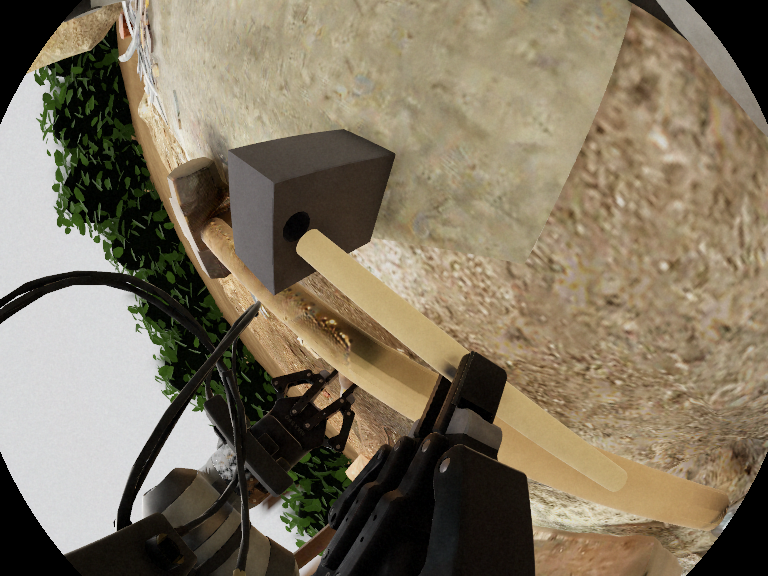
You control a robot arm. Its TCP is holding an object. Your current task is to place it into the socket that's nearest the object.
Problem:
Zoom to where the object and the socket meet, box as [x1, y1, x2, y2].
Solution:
[270, 210, 400, 340]
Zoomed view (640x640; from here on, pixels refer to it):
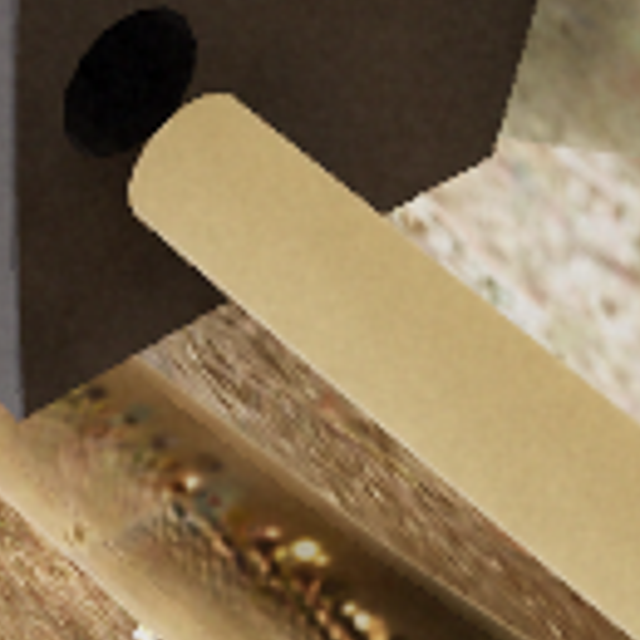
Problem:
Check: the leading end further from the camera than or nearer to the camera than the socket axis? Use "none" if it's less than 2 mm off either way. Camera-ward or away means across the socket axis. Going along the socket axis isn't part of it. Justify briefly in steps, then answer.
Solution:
Leading end at (172, 146), socket at (131, 84)
Gap along the axis ≈ 3.1 mm
Pushed straight in, it lands at (151, 129)
Its miss has a component of 44.5 px further from the camera
Scale that way ≈ 6.54 px/mm
Offset = 44.5 / 6.54 = 6.8 mm
=> Further
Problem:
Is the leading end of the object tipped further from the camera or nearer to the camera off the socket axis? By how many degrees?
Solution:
13° nearer
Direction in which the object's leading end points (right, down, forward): [-0.78, -0.62, 0.07]
